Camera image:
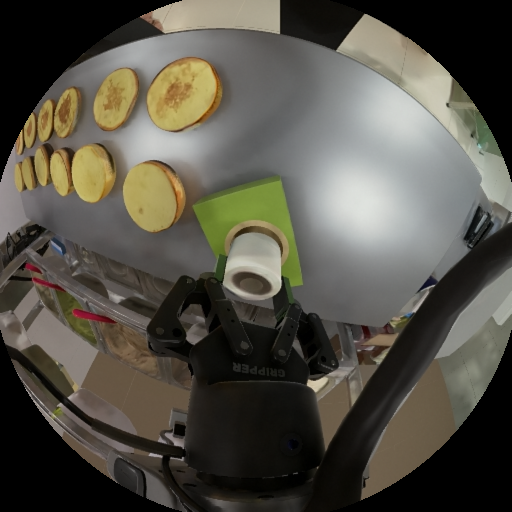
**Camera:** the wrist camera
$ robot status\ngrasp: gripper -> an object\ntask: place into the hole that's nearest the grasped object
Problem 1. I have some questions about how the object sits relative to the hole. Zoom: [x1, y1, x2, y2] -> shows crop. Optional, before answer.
[190, 200, 310, 320]
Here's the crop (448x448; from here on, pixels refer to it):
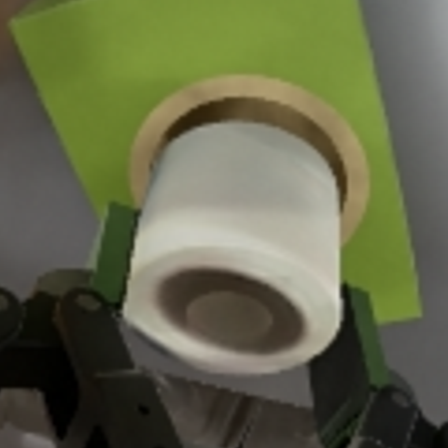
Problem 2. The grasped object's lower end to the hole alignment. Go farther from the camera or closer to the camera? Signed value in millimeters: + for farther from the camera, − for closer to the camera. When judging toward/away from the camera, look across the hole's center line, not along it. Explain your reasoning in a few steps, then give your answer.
Leading end at (242, 194), hole at (247, 186)
Gap along the axis ≈ 6.2 mm
Pushed straight in, it lands at (245, 183)
Its miss has a component of 2.5 px closer to the camera
Scale that way ≈ 2.66 px/mm
Offset = 2.5 / 2.66 = 0.9 mm
Answer: 0.9
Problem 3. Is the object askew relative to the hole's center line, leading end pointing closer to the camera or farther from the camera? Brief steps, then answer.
Leading end at (242, 194)
30 mm back along its center line: (234, 269)
If it were straight, that would be at (231, 256)
The difference has a component of 13.8 px farther from the camera
At about 2.81 px/mm, that's 13.8 / 2.81 = 4.9 mm
Its rear end leans asin(4.9 / 30) = 9° that way, so its leading end points closer to the camera
Answer: closer
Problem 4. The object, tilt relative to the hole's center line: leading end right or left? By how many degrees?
left, 3°
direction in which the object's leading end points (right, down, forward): [0.07, -0.70, 0.71]
